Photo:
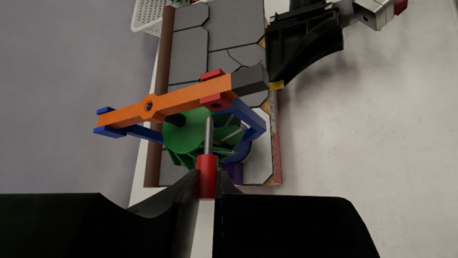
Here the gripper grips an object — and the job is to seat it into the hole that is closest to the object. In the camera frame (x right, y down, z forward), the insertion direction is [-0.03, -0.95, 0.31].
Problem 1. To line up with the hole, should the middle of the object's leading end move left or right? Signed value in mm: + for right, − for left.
5
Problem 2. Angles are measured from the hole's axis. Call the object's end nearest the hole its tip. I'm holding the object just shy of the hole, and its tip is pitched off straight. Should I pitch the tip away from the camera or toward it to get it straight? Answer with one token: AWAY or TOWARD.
TOWARD
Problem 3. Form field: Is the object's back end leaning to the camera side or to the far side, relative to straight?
The back end leans 6° to the camera side.
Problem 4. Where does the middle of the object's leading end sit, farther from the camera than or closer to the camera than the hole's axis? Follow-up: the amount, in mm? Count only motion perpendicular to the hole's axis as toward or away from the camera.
closer, 1 mm
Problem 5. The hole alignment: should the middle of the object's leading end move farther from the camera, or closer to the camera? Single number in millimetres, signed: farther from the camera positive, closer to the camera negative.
1
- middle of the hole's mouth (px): [216, 105]
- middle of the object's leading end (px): [209, 116]
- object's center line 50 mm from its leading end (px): [206, 183]
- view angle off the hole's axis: 66°
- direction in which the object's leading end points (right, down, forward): [0.00, -0.91, 0.41]
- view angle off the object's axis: 63°
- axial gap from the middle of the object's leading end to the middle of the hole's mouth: 9 mm
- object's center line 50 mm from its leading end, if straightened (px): [209, 184]
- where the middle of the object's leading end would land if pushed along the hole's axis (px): [209, 105]
